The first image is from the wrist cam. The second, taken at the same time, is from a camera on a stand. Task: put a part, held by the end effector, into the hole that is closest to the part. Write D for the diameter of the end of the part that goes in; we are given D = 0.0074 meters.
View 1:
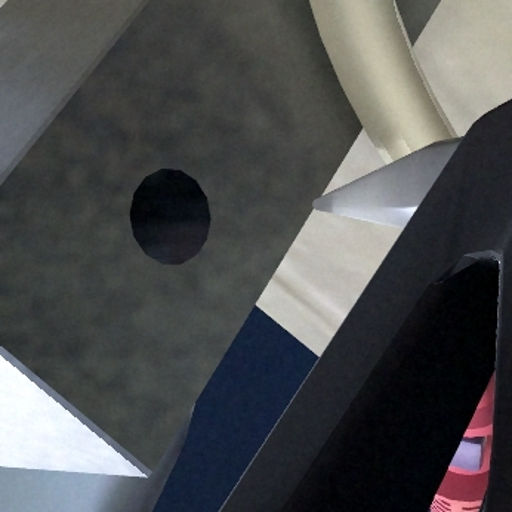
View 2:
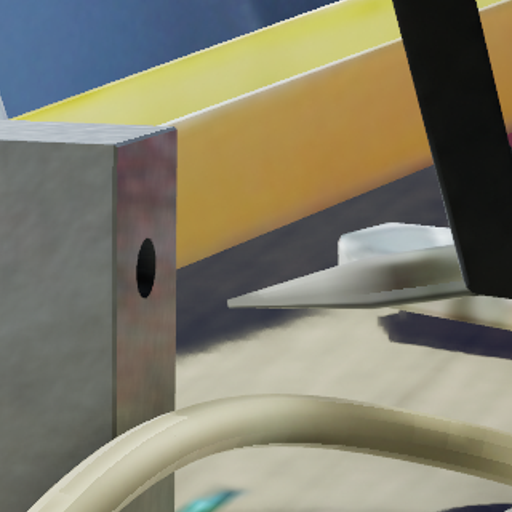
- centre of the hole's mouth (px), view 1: x=171, y=216
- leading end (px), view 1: x=317, y=204
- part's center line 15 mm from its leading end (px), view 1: x=410, y=192
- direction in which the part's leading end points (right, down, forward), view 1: [-0.63, 0.09, 0.77]
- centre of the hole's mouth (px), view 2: x=146, y=268
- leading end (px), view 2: x=227, y=303
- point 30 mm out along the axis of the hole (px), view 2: x=352, y=280
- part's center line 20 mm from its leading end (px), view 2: x=370, y=283
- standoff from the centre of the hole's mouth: 13.3 mm
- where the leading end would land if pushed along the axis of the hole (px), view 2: x=137, y=297
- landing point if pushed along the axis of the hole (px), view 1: x=218, y=215
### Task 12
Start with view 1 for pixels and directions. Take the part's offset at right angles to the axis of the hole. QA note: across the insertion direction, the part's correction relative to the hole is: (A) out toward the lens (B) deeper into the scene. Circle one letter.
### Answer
A
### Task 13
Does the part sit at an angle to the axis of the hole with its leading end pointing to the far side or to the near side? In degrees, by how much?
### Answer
far side, 14.4 deg
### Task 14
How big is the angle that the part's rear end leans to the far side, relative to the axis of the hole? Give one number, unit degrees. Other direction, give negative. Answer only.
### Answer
-14.4
